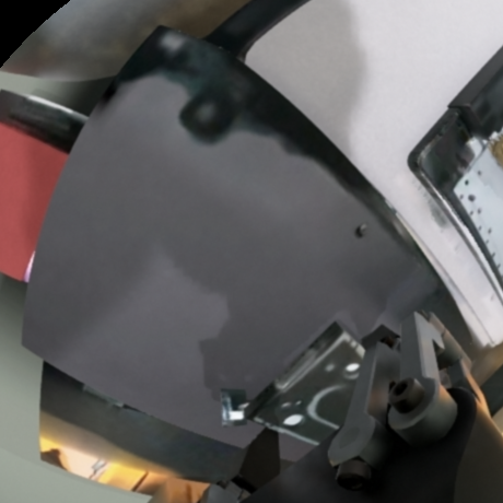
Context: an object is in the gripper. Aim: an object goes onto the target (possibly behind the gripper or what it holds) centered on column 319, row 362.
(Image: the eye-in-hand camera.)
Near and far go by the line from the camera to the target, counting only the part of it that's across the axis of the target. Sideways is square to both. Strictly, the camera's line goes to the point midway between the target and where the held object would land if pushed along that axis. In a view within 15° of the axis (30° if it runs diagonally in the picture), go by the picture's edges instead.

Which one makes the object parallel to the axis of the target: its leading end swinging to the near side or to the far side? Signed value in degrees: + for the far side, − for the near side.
-5

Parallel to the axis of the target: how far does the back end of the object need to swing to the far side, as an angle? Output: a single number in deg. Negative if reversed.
5

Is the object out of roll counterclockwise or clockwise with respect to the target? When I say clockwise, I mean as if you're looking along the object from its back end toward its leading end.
clockwise

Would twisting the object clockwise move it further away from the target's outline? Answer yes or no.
Yes

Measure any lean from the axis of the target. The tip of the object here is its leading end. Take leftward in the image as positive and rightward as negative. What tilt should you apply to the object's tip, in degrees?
-2°

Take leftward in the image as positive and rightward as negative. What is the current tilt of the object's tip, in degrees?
2°

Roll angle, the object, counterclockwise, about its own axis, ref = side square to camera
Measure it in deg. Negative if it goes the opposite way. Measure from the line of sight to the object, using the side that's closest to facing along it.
18

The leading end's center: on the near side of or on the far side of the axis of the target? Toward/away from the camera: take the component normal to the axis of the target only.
far side

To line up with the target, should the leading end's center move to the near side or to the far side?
near side
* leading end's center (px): [336, 400]
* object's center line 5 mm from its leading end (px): [339, 405]
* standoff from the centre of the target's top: 7 mm
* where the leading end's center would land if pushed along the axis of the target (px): [332, 393]
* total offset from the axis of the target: 32 mm
